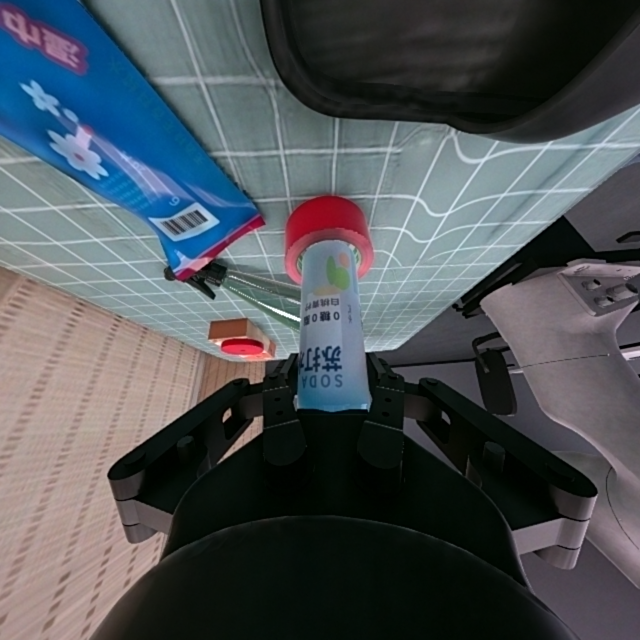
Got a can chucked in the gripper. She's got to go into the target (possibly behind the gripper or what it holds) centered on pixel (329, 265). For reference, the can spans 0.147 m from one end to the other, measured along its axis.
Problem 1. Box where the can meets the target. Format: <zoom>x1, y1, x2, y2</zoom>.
<zoom>160, 160, 490, 490</zoom>
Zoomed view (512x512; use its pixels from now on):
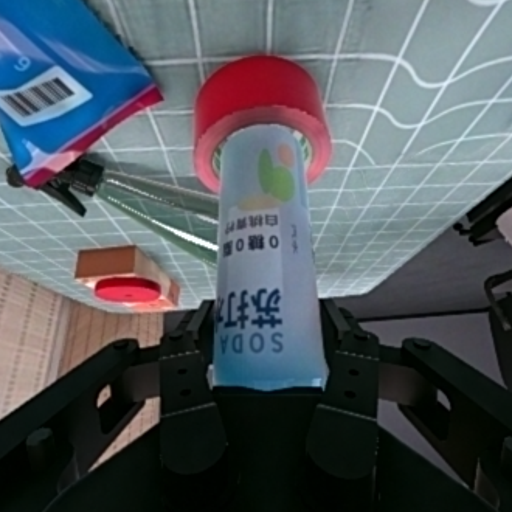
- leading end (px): (261,149)
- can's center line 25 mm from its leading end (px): (262,182)
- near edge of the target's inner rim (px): (258,124)
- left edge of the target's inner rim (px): (213,170)
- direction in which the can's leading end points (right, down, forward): [-0.01, -0.92, 0.38]
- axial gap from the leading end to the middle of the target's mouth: 12.5 mm
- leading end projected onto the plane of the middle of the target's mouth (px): (260,134)
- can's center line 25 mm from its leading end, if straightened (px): (265,181)
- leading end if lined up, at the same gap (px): (263,177)

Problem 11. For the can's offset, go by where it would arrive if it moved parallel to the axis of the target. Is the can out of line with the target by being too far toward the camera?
Yes

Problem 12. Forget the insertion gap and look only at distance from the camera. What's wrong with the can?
Too close to the camera.

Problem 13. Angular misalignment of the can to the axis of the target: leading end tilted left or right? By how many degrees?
4° right

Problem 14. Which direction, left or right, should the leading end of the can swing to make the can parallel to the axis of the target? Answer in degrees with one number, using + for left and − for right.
4
